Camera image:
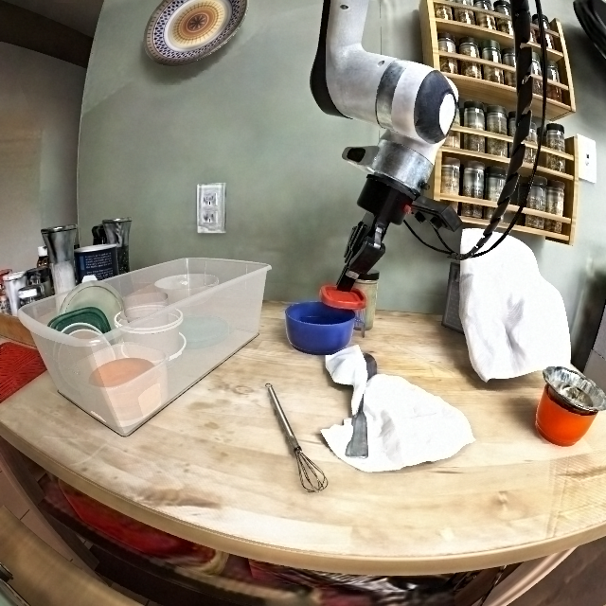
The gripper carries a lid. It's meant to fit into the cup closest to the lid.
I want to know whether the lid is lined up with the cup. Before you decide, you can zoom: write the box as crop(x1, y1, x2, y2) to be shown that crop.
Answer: crop(220, 240, 410, 430)
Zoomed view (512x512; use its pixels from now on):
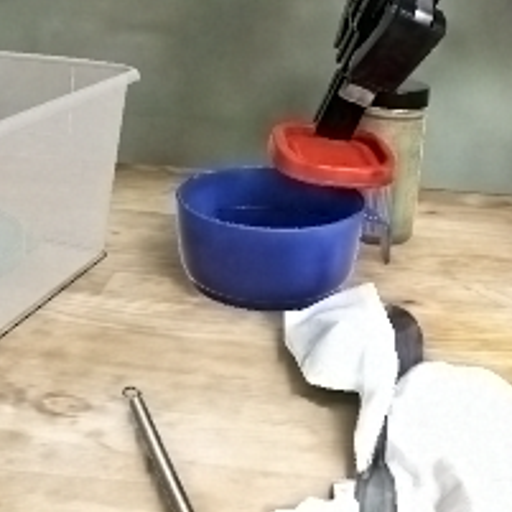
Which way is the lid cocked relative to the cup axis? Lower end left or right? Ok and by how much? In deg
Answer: 5 deg left
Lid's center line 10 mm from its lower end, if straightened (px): (329, 142)
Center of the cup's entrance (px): (270, 194)
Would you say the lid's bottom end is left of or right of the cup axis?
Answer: Right
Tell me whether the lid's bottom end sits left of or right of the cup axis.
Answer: Right
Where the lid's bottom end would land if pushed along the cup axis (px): (324, 201)
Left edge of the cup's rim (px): (180, 188)
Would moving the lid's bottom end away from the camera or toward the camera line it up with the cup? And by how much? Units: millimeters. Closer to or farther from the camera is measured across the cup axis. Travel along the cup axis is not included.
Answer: Can't tell exactly from this view: somewhere between 1 mm away and 20 mm away. I'd look again from closer, or from another side.
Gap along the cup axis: 24 mm
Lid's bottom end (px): (328, 159)
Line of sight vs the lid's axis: 69 deg
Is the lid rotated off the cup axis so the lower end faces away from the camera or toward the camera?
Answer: Away
